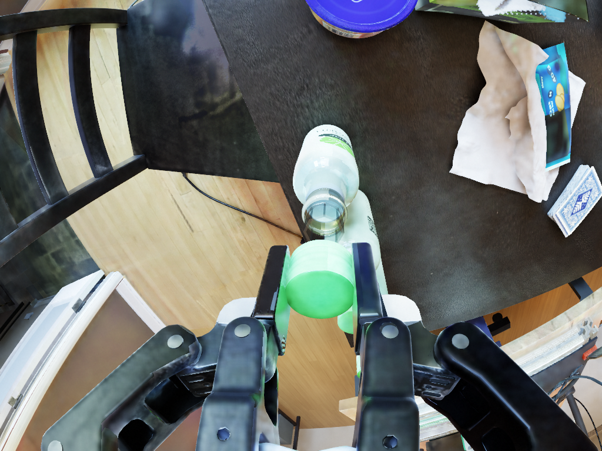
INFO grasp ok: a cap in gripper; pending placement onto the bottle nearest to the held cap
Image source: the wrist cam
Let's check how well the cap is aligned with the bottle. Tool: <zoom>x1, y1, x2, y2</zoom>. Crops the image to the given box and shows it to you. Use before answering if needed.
<zoom>250, 150, 400, 300</zoom>
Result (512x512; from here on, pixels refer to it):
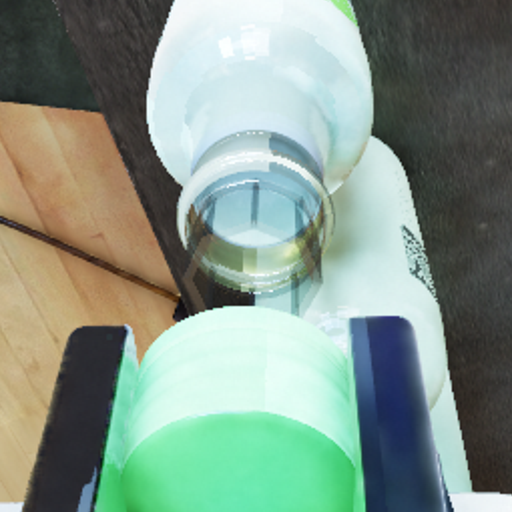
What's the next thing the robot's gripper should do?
Shift the cap 4.8 mm farther from the camera. Then guide it straight on.
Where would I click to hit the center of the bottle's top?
(252, 281)
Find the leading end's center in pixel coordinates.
(245, 393)
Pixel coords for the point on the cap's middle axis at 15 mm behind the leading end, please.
(240, 484)
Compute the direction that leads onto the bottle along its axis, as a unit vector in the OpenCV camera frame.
[0.09, -0.52, 0.85]
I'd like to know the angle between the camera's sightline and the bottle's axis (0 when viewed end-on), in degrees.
33°
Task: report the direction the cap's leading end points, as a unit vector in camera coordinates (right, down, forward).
[0.09, -0.53, 0.84]
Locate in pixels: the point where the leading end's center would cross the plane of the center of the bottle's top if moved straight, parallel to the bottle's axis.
(252, 253)
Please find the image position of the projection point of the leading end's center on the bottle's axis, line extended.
(245, 424)
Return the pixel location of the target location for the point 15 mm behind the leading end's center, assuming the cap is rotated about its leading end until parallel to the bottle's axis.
(240, 483)
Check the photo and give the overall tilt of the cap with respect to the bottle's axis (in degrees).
1°
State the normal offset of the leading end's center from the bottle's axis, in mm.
4.8 mm
